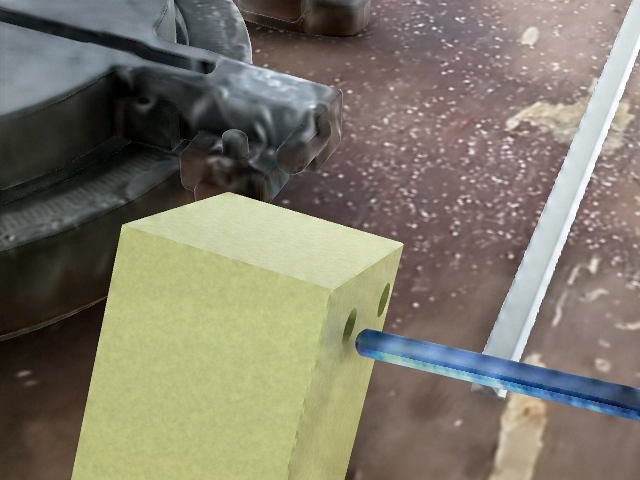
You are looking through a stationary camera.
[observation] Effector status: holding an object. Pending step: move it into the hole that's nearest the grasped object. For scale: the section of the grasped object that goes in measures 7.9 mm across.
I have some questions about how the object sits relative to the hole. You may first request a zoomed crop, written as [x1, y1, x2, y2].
[310, 260, 450, 400]
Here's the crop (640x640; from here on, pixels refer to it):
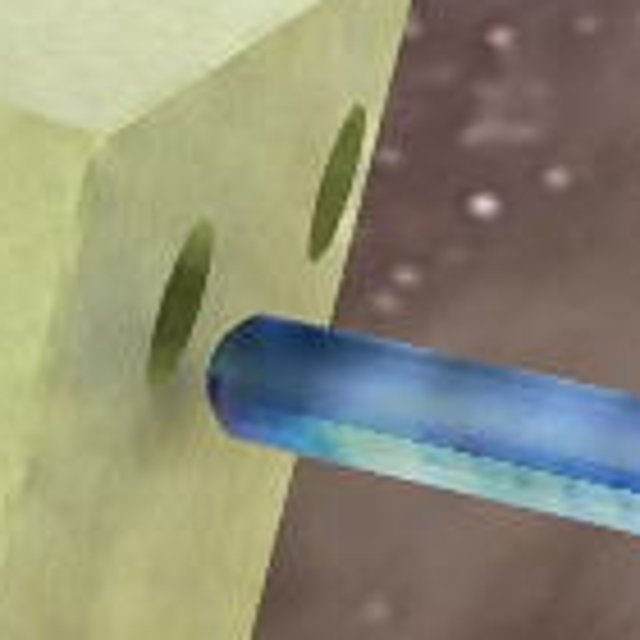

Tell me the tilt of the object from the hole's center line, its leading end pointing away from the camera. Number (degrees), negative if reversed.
+20

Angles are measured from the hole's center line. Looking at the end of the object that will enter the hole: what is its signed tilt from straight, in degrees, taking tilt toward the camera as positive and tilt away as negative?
-20°

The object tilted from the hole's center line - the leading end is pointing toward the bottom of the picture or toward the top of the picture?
down

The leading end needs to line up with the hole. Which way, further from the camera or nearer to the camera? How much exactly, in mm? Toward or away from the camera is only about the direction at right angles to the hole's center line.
5 mm nearer

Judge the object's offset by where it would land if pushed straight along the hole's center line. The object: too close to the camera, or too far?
Too far
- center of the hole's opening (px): (180, 304)
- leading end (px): (231, 372)
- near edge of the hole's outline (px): (161, 298)
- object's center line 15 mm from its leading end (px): (440, 420)
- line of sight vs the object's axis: 59°
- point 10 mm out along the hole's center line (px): (335, 353)
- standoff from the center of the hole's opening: 3 mm
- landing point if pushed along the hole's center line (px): (183, 357)
